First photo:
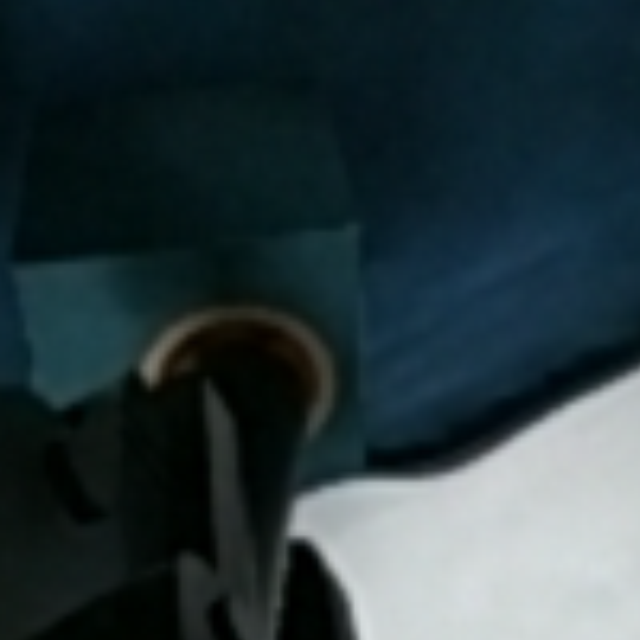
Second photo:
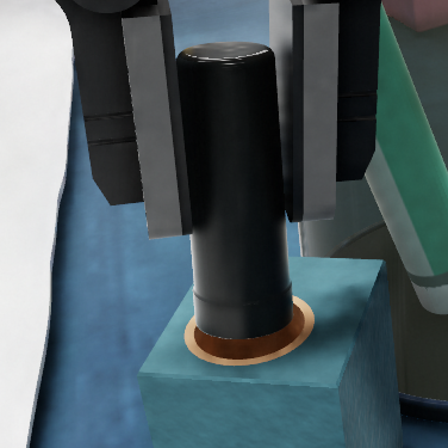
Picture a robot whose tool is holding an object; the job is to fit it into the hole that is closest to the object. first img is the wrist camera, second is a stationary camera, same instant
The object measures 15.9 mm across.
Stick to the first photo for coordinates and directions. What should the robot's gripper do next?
Swing the object's rear end 10.0 deg right, pivoting on its leading end. Then push it straight in.
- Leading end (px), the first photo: (239, 401)
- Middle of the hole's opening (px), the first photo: (236, 389)
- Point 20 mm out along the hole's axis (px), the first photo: (247, 503)
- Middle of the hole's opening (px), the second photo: (249, 326)
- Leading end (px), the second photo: (245, 318)
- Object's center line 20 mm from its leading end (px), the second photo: (236, 203)
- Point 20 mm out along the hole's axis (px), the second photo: (231, 220)
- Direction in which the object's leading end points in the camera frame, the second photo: [0.02, 0.93, 0.36]
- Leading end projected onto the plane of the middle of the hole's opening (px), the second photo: (246, 326)
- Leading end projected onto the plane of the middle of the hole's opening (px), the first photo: (238, 393)
